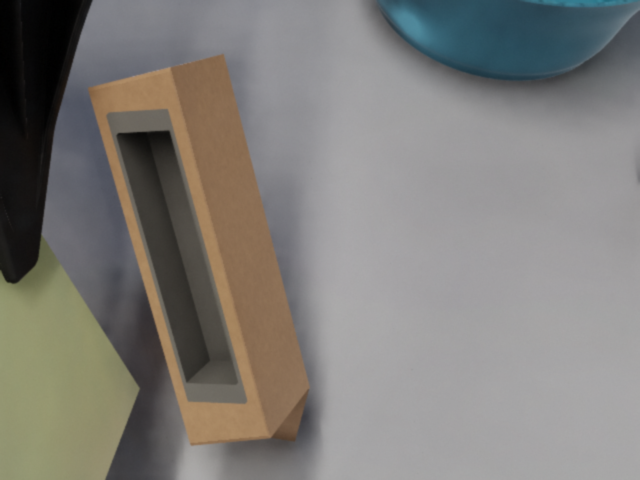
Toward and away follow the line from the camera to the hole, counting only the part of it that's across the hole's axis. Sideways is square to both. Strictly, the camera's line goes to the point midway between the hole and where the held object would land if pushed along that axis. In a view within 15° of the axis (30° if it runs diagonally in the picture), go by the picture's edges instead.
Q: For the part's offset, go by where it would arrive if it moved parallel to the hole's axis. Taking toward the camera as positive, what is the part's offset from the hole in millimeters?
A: -27.8 mm
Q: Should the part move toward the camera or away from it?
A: toward
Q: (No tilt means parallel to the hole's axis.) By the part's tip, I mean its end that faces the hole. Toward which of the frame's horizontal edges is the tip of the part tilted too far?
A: Toward the top edge
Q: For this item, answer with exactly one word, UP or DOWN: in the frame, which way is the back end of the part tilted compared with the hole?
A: DOWN
